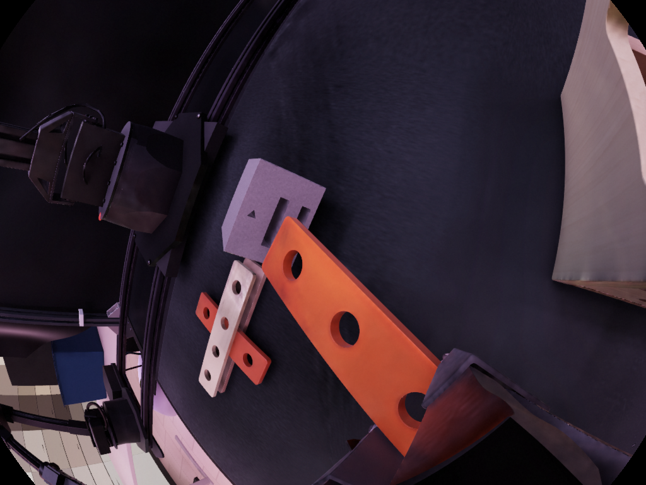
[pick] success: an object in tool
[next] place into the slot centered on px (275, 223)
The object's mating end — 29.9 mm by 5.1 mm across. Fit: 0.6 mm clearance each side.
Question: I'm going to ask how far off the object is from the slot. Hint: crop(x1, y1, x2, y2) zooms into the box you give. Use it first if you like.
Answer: crop(180, 160, 460, 440)
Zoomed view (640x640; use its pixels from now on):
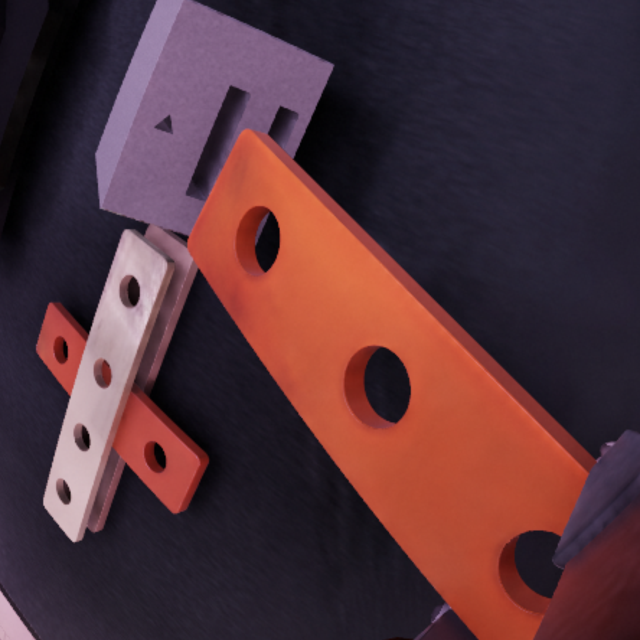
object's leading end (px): (222, 189)
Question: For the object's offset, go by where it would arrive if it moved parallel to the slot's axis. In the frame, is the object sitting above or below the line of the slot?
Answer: Below
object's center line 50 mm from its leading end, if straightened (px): (310, 304)
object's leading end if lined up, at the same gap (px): (253, 182)
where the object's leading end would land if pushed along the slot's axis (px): (192, 149)
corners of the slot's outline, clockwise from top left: (230, 84), (251, 93), (206, 201), (184, 194)
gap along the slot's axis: 34.3 mm
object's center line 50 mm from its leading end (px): (367, 367)
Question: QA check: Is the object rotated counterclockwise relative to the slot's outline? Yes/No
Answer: Yes
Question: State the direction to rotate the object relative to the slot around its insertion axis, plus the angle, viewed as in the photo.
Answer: clockwise, 2°
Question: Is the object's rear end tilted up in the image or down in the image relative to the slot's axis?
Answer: down
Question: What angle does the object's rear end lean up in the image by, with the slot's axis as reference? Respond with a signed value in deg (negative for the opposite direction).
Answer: -18
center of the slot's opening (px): (217, 144)
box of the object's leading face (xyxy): [184, 125, 263, 247]
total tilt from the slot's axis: 22°
